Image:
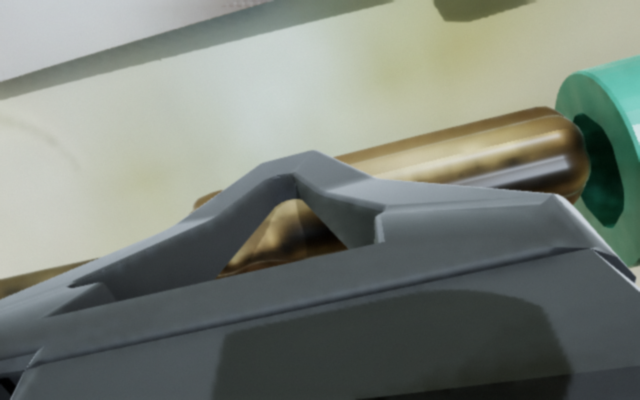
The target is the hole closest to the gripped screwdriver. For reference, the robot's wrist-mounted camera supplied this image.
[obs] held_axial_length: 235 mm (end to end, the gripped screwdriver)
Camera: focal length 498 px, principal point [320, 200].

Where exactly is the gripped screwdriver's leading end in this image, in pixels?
[581, 150]
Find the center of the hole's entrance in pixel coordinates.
[593, 170]
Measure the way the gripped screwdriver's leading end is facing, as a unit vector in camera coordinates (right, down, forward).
[0.96, -0.24, -0.15]
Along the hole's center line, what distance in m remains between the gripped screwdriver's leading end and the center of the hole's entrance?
0.0020 m
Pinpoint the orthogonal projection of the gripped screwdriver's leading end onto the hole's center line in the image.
[583, 173]
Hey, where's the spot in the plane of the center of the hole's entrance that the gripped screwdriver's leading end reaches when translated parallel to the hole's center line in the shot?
[591, 148]
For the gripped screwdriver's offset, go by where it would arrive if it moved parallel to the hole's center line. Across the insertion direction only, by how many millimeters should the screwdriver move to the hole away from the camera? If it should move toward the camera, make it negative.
+2.4 mm
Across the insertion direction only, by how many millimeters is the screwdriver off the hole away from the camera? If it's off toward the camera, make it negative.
-2.4 mm
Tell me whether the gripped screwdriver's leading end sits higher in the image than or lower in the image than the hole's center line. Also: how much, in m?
0.0046 m higher
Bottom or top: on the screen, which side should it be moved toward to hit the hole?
bottom
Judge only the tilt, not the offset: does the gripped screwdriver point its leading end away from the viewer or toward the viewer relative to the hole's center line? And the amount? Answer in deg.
0°
